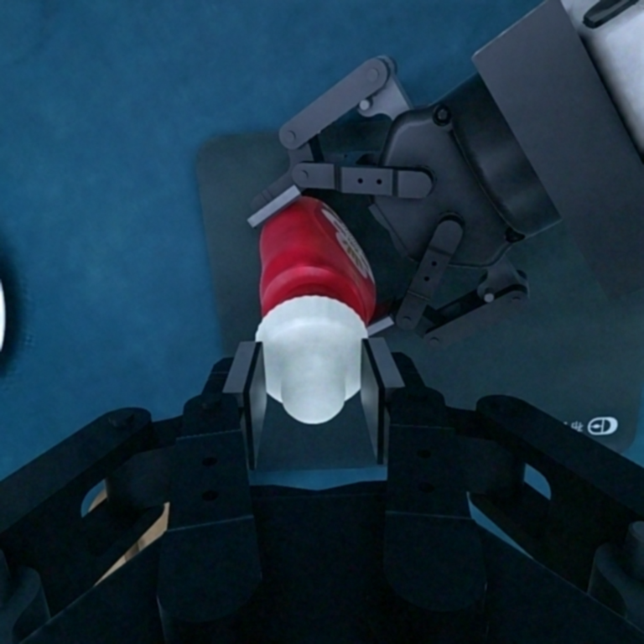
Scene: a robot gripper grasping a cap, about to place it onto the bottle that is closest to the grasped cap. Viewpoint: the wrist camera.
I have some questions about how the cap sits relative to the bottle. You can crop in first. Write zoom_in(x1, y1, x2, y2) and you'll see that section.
zoom_in(240, 260, 430, 450)
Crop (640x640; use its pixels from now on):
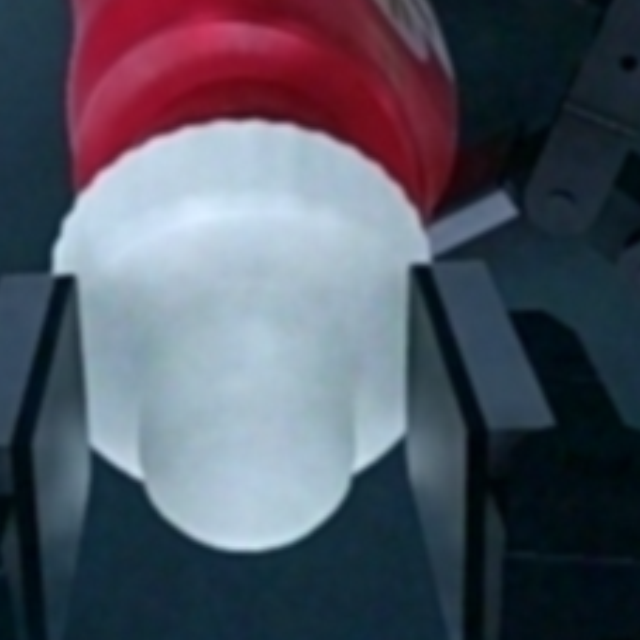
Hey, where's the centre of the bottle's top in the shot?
(240, 230)
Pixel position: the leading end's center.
(242, 281)
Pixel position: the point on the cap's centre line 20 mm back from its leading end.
(246, 408)
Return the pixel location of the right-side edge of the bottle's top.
(371, 247)
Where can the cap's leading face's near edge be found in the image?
(268, 119)
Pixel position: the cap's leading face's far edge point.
(219, 424)
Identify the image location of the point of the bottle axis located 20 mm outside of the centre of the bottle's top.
(231, 296)
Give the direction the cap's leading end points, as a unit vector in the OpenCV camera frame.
[-0.03, -0.55, 0.83]
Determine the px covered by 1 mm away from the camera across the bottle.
8.1
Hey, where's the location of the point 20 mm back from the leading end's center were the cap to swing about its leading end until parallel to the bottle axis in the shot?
(232, 363)
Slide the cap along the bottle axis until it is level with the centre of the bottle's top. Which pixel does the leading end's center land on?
(251, 209)
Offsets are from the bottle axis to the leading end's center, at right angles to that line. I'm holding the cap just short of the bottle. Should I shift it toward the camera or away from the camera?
I should shift it away from the camera.
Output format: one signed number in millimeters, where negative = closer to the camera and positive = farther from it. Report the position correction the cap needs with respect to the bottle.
3
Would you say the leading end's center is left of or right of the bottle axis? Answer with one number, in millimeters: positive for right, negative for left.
1
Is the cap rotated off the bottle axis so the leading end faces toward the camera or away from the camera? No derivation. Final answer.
toward
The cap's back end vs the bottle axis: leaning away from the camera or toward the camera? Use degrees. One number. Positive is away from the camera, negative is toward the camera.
14
